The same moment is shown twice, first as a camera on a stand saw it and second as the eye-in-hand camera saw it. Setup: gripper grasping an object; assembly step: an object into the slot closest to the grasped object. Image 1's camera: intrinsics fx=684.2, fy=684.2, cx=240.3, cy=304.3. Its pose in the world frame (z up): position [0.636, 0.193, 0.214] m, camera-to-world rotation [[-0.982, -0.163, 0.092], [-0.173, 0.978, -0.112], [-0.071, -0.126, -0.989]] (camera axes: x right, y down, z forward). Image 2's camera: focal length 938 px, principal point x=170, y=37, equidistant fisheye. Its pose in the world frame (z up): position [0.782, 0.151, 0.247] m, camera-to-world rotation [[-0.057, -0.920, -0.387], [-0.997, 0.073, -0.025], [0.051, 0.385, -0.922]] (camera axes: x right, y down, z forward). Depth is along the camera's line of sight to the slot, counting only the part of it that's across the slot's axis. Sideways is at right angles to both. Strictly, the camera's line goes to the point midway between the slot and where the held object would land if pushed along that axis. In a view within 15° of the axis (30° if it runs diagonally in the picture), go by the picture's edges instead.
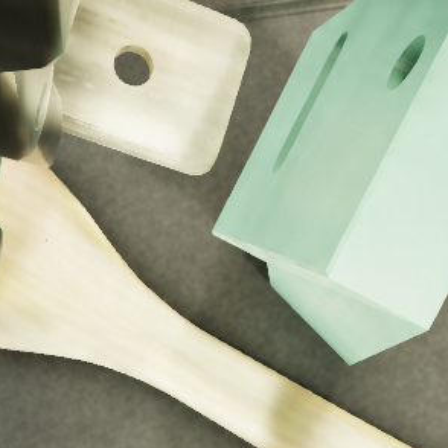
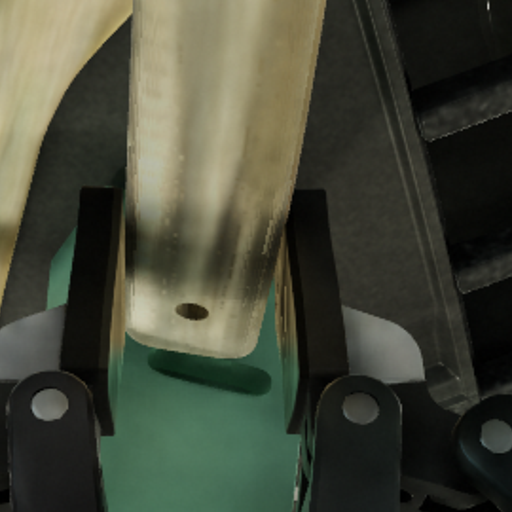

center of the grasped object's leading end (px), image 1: x=231, y=105
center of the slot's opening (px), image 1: x=309, y=103
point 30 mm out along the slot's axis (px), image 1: x=157, y=12
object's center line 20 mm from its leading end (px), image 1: x=119, y=62
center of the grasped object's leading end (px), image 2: x=189, y=340
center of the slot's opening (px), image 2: x=210, y=371
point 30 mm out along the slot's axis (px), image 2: x=248, y=304
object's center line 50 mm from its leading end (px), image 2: x=202, y=212
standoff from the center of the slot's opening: 12.2 mm
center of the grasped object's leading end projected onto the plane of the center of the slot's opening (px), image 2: x=176, y=366
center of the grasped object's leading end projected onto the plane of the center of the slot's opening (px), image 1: x=291, y=140

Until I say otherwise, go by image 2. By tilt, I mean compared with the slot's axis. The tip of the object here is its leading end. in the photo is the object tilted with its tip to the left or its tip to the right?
right

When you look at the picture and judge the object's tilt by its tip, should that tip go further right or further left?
The tip should go further left.

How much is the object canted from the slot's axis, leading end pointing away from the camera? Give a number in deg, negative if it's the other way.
8

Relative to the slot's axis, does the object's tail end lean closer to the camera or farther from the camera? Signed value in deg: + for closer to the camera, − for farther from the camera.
8
